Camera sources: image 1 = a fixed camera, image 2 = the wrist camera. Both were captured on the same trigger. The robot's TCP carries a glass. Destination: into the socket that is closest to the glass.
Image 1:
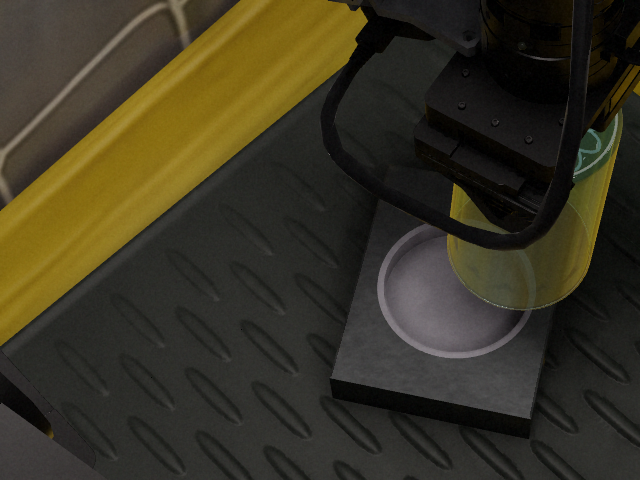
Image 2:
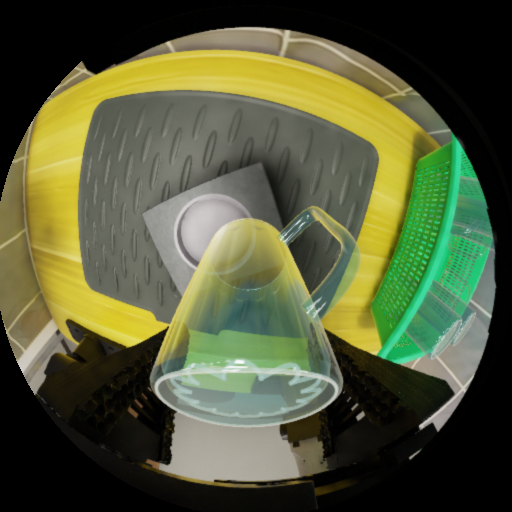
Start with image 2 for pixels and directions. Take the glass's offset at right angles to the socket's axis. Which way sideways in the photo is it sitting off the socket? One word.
right

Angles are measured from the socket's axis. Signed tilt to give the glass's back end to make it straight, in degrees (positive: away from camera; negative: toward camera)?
-4°

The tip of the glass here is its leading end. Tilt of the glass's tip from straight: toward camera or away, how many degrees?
Toward, 4°

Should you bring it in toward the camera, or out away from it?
In toward the camera

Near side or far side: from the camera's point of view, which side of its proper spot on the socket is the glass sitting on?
Far side
